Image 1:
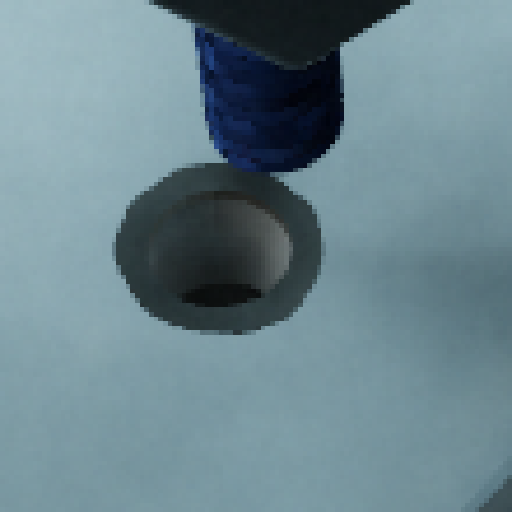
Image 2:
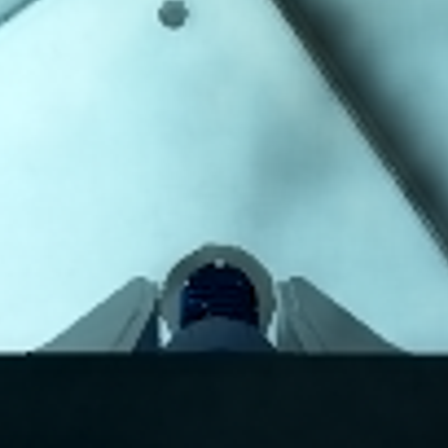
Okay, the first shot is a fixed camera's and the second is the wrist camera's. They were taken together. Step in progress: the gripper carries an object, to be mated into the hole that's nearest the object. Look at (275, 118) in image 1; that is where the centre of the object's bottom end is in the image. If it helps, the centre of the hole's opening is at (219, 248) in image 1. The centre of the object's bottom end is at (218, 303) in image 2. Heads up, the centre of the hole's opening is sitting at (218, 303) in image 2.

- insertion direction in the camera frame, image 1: [0.07, 0.57, 0.82]
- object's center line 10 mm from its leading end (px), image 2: (217, 341)
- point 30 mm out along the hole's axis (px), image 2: (209, 407)
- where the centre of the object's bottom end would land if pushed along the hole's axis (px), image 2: (221, 268)
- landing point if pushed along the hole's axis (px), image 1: (280, 239)
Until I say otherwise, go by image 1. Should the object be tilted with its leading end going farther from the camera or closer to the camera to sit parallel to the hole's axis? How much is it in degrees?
2° closer
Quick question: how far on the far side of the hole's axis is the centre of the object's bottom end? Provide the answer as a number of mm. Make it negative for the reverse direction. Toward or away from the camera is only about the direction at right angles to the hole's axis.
0.4
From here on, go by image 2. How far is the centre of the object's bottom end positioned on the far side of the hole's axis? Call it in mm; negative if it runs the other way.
-3.8
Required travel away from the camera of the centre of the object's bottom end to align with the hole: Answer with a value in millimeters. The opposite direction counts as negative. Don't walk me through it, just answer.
3.8
